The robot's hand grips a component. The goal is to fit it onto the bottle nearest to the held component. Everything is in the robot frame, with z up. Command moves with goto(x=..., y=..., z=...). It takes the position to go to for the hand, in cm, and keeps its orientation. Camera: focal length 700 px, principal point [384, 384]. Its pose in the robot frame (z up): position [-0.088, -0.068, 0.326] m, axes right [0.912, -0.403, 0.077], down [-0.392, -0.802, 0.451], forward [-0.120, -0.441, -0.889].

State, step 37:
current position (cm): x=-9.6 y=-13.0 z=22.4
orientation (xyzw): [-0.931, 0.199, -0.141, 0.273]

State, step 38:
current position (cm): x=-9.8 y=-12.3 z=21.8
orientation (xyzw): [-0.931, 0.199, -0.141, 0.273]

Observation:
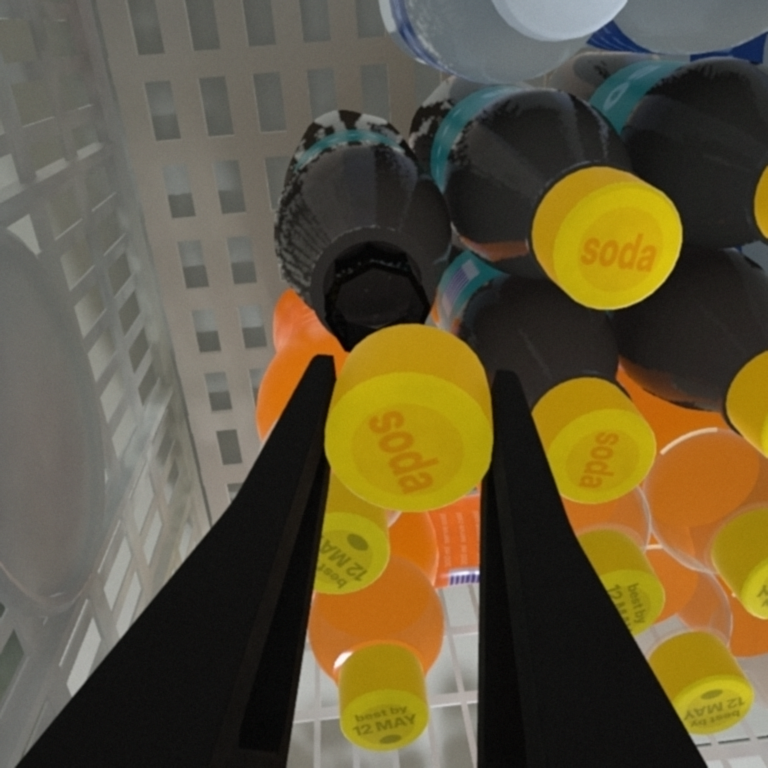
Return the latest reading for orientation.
[-0.931, 0.199, -0.141, 0.273]
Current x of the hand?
-9.8
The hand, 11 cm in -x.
goto(x=-20.8, y=-12.3, z=21.8)
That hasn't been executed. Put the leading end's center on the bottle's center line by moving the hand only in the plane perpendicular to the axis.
goto(x=-10.0, y=-11.7, z=21.8)
